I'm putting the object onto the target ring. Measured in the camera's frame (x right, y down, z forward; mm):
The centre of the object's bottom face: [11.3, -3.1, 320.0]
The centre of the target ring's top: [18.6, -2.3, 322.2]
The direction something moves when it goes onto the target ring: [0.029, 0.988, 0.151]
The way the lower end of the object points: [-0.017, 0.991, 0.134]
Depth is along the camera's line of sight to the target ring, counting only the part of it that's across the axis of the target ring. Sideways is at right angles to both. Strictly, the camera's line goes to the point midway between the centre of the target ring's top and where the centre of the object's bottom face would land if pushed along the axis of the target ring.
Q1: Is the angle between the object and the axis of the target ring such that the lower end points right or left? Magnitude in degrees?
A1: 3° left
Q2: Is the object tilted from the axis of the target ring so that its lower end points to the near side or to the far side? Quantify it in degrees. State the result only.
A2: 1° to the near side
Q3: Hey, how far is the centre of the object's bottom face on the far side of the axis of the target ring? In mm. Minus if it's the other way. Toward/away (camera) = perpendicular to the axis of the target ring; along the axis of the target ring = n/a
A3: -2.4
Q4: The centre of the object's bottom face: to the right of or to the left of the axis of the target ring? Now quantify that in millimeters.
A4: 7.2 mm left
